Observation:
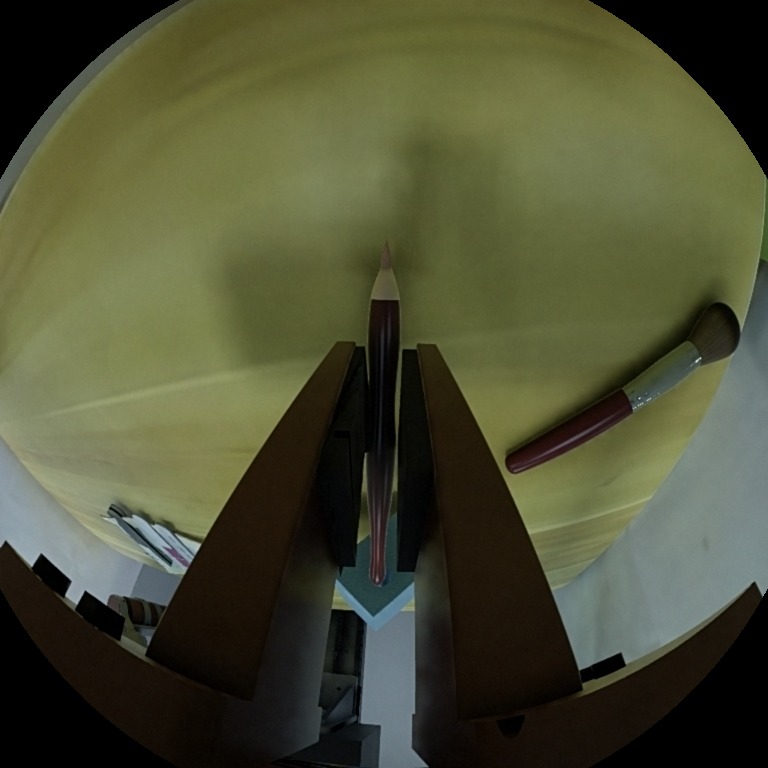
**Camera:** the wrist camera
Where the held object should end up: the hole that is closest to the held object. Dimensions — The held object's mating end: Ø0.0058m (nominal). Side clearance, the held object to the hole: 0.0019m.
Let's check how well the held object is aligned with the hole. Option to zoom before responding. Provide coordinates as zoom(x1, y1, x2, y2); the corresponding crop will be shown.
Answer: zoom(270, 510, 410, 650)
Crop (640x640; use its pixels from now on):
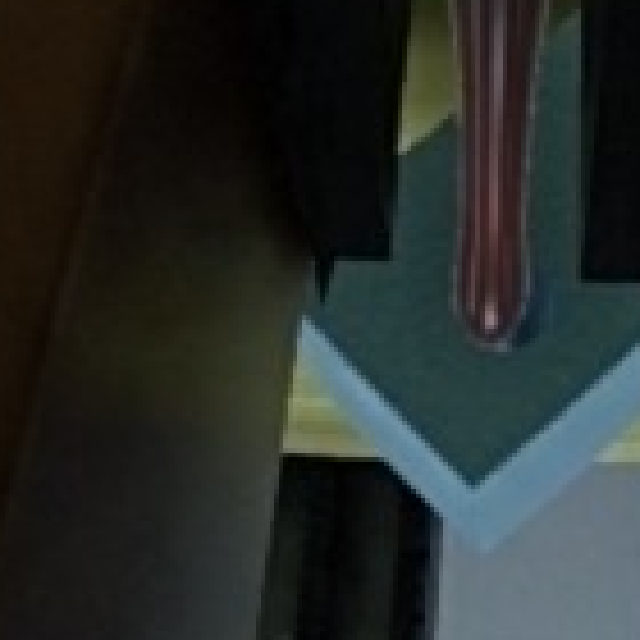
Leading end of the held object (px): (489, 345)
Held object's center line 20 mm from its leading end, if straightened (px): (486, 277)
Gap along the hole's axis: 17.8 mm
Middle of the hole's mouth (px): (502, 304)

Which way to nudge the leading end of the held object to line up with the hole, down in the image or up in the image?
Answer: Up
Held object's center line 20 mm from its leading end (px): (493, 198)

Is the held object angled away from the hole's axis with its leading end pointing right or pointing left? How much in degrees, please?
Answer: 1 degree left

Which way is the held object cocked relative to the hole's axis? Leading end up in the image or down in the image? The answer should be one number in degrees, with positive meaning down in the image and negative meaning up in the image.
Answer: +19

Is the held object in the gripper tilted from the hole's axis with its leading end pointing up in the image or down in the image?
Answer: Down
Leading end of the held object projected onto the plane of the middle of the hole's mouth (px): (491, 390)
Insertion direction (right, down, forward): [-0.01, 0.80, 0.60]
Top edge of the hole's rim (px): (502, 258)
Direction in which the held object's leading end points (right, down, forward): [-0.03, 0.95, 0.31]
